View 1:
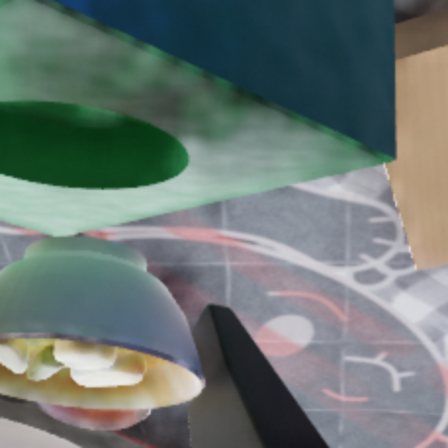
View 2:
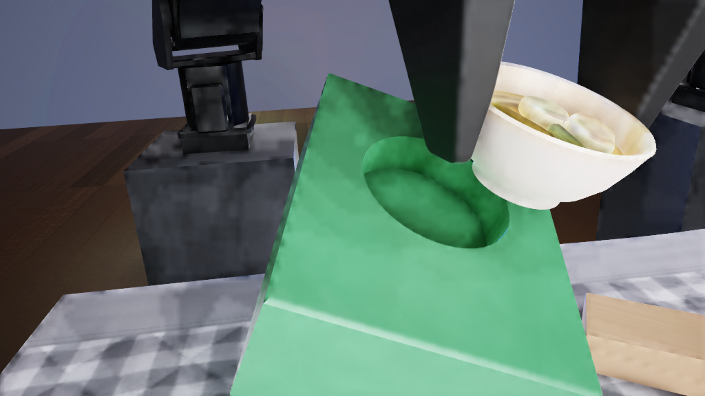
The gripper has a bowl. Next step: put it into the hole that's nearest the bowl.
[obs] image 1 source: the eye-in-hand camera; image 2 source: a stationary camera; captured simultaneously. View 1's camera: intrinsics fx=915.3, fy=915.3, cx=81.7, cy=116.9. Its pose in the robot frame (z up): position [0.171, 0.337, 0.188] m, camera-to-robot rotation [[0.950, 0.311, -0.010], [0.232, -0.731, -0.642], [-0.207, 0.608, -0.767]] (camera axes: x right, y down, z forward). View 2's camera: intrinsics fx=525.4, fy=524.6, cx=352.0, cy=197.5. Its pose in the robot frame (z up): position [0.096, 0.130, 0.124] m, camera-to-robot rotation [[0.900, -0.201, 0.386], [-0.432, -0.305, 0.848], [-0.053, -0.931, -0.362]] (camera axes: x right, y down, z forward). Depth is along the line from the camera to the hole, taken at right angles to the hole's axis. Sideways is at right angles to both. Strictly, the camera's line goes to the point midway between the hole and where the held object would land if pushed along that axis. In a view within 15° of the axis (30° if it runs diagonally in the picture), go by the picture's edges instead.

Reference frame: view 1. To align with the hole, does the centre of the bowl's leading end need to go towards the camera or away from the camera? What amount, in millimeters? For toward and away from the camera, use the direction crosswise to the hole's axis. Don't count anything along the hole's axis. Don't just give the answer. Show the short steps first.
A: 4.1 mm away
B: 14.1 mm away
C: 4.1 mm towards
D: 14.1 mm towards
View 1: leading end at [85, 260], hole at [64, 150]
View 2: leading end at [515, 181], hole at [437, 187]
Let g be the gap along the axis, d the offset away from view 1's camera, and s the offset to the right in view 1
s ≈ 5.7 mm
In view 1 it looks 18.4 mm out along the axis: 0.94 g + 0.33 d - 0.01 s = 18.4
In view 2 it looks 14.8 mm across the axis (right is positive): 0.82 d + 0.57 s = 14.8
Solving: g = 14.7 mm, d = 14.1 mm
Answer: D
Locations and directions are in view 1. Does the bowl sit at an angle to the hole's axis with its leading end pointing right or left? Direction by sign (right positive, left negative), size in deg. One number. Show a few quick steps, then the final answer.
Leading end at [85, 260]
20 mm back along its center line: [73, 376]
If it were straight, that would be at [72, 379]
The difference has a component of 0.7 px right
At about 6.12 px/mm, that's 0.7 / 6.12 = 0.1 mm
Its tail end leans asin(0.1 / 20) = 0° that way
Answer: 0
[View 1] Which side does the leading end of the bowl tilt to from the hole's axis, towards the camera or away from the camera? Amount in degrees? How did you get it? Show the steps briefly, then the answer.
If it were straight, the bowl would be seen about 77° from end-on
It's seen about 69° from end-on
Its tail end leans 77 - 69 = 8° towards the camera, so its leading end points away from the camera
Answer: away, 8°
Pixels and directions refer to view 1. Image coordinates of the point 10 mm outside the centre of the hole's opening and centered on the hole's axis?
[57, 208]
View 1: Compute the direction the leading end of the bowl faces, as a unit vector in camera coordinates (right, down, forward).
[0.10, -0.86, 0.50]
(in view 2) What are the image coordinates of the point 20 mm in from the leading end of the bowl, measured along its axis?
[556, 103]
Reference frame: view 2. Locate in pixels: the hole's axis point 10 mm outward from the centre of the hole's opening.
[454, 158]
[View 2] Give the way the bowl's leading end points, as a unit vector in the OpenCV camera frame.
[-0.26, 0.80, 0.55]
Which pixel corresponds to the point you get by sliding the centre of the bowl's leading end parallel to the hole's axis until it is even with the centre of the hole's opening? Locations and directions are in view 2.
[485, 223]
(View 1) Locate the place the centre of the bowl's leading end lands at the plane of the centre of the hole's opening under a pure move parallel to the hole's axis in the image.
[94, 180]
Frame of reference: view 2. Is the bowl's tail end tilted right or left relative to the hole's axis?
left
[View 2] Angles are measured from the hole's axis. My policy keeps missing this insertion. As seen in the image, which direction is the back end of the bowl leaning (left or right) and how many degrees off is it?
Left, 7 degrees
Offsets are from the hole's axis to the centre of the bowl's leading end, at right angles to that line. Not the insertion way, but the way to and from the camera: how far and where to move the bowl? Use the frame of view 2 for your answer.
2.4 mm farther from the camera
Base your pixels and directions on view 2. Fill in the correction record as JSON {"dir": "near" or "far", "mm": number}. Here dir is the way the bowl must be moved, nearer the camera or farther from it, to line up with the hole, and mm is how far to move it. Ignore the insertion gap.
{"dir": "far", "mm": 2.4}
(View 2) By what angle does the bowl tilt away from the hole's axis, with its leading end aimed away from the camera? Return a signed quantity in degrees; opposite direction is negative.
-5
